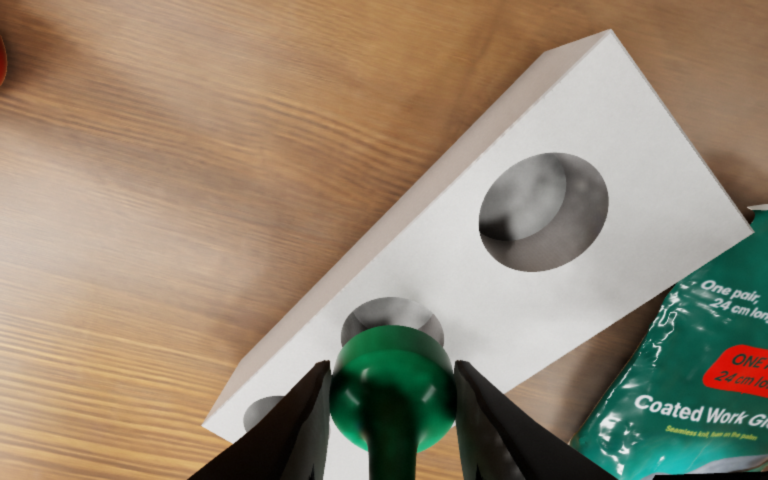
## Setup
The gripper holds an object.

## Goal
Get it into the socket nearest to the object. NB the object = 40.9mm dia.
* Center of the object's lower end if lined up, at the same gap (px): [391, 379]
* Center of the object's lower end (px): [393, 376]
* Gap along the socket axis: 19.8 mm
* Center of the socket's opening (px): [392, 340]

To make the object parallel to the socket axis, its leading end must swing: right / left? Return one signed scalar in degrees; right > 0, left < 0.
0
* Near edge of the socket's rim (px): [392, 296]

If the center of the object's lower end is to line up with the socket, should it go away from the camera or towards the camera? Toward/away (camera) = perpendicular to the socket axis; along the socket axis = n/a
Away

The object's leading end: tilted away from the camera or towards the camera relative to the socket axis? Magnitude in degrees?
Away, 5°
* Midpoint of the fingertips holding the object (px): [392, 381]
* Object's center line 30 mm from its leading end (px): [392, 459]
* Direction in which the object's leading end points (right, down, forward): [0.03, -0.31, 0.95]
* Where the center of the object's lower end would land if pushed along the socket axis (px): [393, 337]
